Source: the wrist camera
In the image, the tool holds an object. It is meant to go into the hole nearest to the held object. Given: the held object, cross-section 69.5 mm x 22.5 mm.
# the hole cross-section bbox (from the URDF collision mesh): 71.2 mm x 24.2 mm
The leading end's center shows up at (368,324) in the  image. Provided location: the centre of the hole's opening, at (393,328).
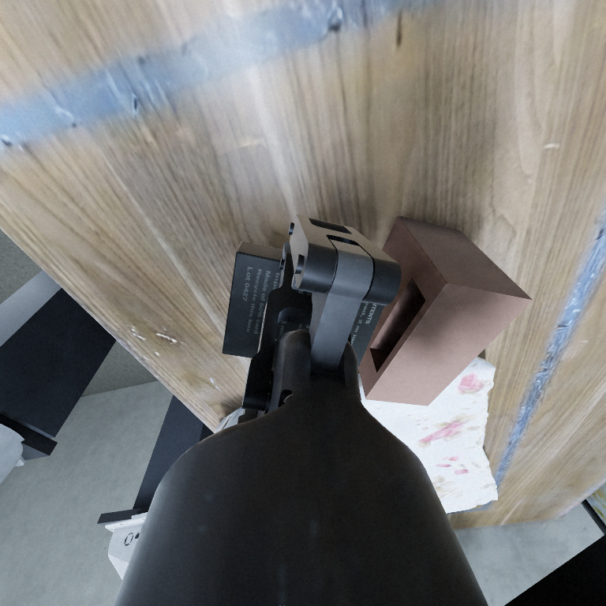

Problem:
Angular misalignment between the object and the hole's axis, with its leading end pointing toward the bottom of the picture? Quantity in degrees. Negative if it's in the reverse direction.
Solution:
1
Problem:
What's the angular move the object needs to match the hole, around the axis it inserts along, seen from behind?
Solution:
12 degrees clockwise
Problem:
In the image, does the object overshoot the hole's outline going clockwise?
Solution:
No.
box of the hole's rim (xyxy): [369, 277, 425, 373]
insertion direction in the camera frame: [0.97, 0.16, 0.18]
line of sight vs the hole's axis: 61 degrees
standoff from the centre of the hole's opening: 19 mm
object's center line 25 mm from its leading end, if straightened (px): (333,318)
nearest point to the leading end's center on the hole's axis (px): (367,324)
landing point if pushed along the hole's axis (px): (394,328)
